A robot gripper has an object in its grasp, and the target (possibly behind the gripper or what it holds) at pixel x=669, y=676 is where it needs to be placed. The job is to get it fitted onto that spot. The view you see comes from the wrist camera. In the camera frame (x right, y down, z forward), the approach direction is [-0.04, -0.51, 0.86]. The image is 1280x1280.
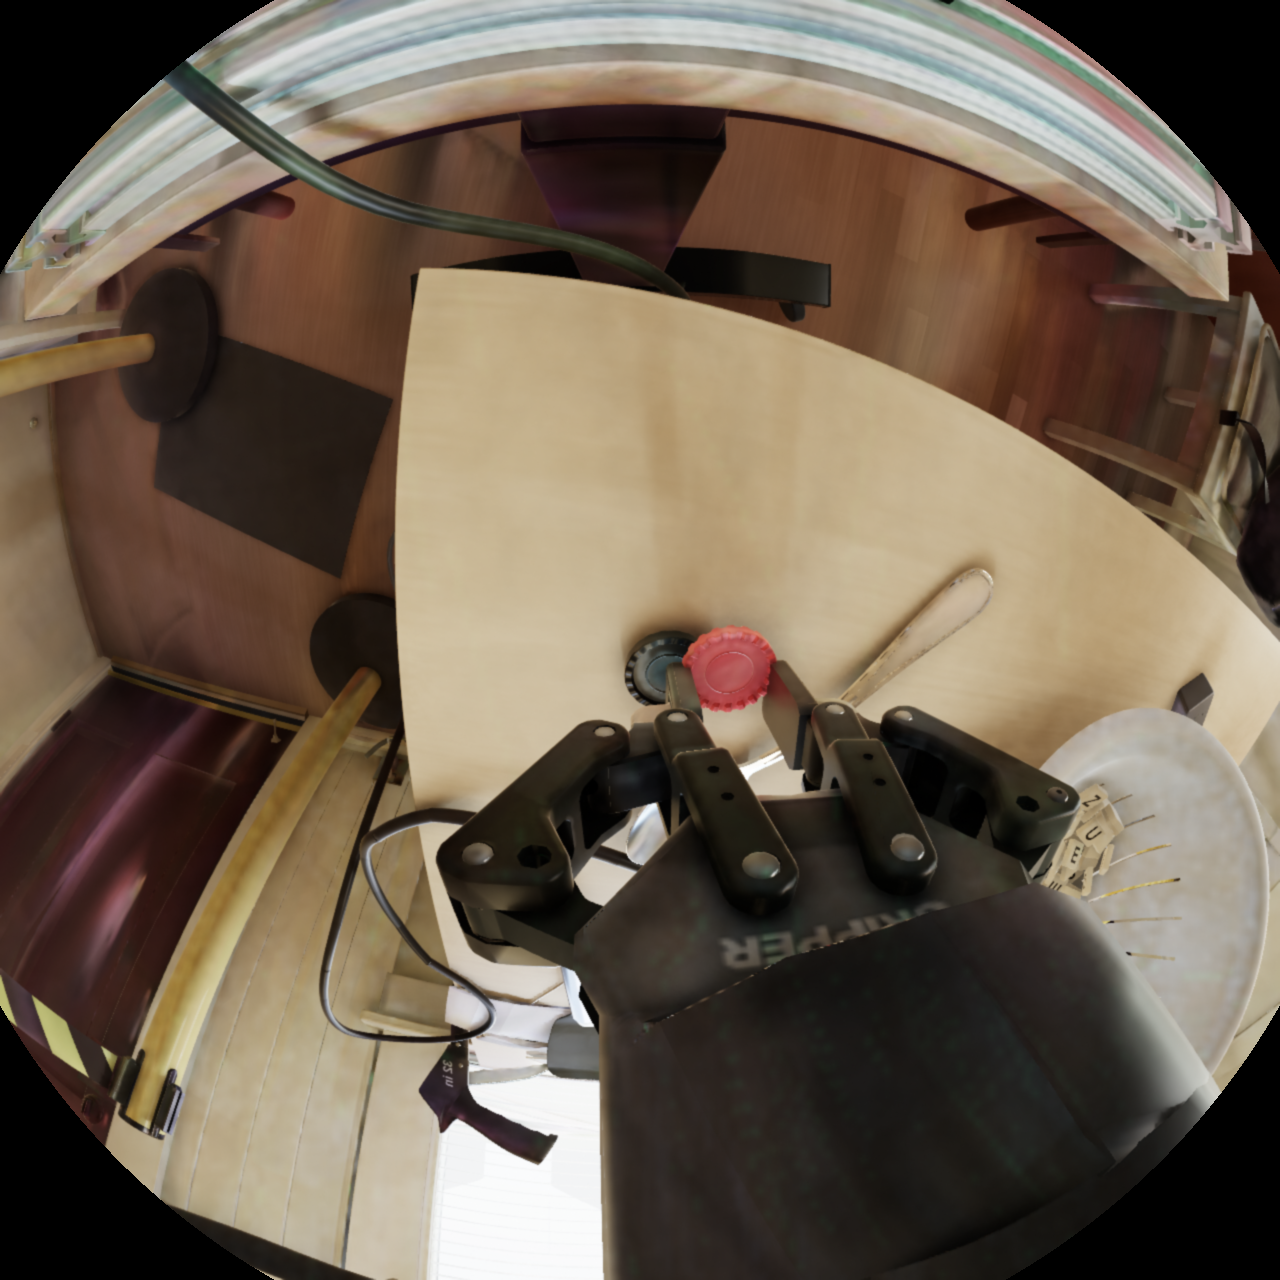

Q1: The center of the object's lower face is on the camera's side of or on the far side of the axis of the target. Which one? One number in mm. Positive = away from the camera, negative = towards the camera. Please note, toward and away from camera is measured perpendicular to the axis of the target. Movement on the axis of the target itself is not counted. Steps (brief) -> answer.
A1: Leading end at (727, 666), target at (669, 676)
Gap along the axis ≈ 7.5 mm
Pushed straight on, it lands at (723, 654)
Its miss has a component of 9.6 px towards the camera
Scale that way ≈ 2.35 px/mm
Offset = 9.6 / 2.35 = 4.1 mm
So: -4.1
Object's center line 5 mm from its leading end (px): (730, 674)
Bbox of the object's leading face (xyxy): [680, 624, 773, 703]
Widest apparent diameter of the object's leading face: 94 px
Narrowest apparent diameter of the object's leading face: 77 px
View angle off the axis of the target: 35°
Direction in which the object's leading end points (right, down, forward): [-0.05, -0.51, 0.86]
